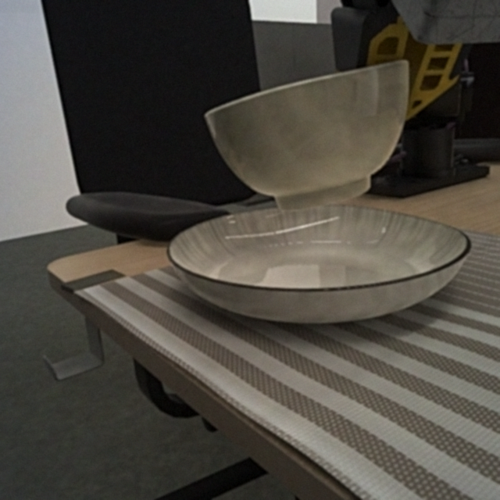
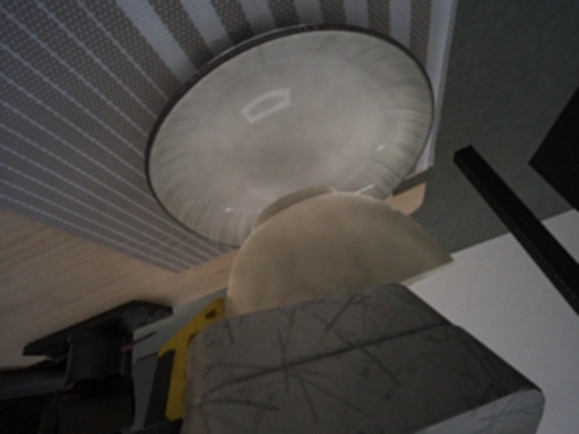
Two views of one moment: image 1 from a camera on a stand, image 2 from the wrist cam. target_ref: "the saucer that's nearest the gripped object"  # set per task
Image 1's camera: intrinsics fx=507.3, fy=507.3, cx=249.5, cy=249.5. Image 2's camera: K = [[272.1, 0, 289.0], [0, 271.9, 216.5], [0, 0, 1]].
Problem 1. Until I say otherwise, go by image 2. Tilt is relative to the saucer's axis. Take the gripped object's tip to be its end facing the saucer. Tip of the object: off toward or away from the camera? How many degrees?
Toward, 9°
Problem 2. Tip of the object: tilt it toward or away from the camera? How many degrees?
Away, 9°
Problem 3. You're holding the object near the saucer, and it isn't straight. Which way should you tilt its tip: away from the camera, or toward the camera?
away
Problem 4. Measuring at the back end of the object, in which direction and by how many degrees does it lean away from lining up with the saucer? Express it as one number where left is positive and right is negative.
-7°
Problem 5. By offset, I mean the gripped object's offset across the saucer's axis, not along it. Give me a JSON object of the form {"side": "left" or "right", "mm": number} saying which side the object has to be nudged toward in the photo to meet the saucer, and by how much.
{"side": "right", "mm": 9.5}
